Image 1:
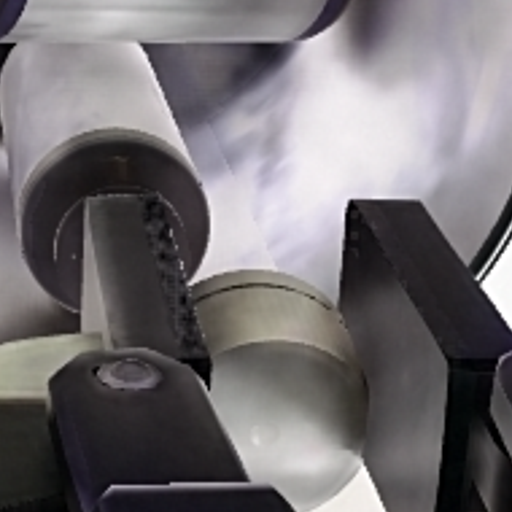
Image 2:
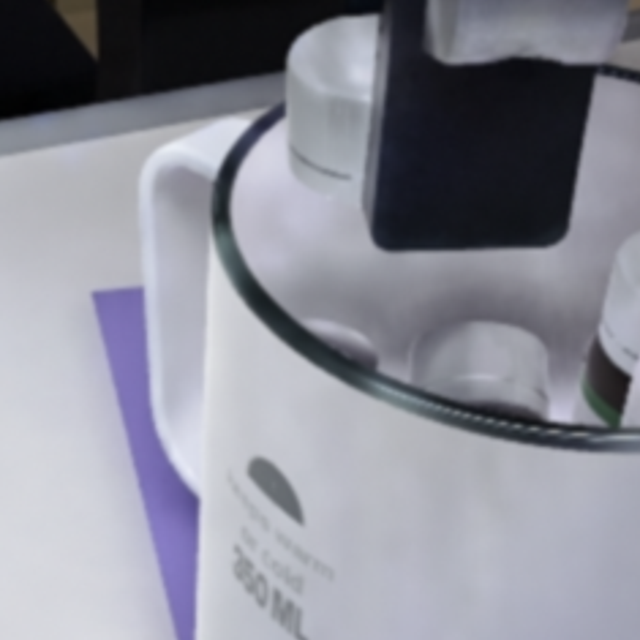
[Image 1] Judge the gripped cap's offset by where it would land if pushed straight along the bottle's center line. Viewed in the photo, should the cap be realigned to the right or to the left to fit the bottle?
Left
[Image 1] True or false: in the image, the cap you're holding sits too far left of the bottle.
False
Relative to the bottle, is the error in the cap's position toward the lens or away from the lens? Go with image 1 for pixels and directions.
Toward the lens
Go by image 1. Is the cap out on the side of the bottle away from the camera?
No
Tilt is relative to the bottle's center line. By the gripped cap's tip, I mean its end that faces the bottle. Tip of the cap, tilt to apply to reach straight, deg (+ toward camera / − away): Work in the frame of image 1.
-4°
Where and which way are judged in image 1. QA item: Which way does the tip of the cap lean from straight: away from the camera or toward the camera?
The tip leans 4° toward the camera.
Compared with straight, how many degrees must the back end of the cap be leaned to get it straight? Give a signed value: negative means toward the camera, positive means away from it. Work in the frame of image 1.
-4°
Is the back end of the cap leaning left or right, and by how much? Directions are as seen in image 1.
Left, 2°
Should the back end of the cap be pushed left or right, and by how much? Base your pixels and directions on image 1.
Right, 2°
